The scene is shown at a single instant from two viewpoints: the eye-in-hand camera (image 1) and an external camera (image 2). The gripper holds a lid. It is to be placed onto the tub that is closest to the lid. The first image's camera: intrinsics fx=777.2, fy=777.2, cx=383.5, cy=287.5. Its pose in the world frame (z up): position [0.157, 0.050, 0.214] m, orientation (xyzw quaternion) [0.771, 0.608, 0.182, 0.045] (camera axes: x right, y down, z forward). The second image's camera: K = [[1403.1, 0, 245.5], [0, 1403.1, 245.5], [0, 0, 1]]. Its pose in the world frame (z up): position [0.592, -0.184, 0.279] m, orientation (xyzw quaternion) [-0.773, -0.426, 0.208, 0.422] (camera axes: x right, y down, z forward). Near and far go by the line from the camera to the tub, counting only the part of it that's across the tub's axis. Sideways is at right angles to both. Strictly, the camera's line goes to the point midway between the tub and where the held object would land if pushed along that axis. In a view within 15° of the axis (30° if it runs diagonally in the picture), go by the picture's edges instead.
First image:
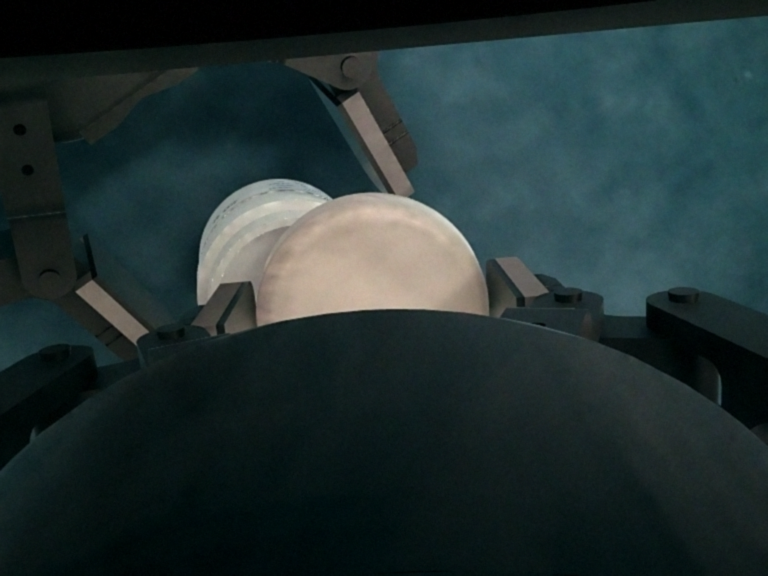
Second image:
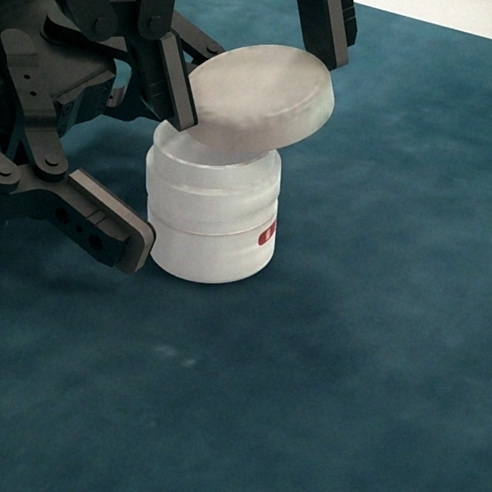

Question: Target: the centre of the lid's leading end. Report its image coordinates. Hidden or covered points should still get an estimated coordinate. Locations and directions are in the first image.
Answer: (372, 303)
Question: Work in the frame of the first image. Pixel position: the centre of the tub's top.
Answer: (298, 303)
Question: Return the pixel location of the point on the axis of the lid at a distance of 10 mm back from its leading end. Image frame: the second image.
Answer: (254, 86)
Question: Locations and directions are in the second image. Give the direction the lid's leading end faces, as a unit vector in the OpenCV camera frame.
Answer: [0.13, 0.78, 0.61]
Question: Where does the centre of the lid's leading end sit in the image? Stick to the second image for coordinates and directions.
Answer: (258, 109)
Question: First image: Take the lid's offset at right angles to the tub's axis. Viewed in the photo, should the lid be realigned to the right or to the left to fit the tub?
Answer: Left
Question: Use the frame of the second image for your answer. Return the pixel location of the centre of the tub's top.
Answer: (214, 137)
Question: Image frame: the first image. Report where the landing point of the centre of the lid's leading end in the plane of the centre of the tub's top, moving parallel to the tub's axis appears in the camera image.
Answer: (365, 294)
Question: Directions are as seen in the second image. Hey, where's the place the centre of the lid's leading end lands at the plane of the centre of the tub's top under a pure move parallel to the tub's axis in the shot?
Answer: (257, 128)
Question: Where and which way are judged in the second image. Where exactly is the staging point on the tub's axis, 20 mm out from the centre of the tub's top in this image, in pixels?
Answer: (216, 87)
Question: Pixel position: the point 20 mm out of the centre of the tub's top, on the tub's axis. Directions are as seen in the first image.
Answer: (309, 331)
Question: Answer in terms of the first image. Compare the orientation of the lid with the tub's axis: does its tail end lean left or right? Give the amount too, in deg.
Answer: 10 degrees left
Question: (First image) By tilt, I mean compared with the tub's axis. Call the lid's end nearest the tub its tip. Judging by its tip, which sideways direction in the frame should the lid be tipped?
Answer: Left
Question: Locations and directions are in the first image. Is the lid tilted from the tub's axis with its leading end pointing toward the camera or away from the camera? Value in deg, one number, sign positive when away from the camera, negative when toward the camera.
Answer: 5
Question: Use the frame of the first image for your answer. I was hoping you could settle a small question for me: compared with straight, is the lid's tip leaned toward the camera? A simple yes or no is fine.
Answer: No
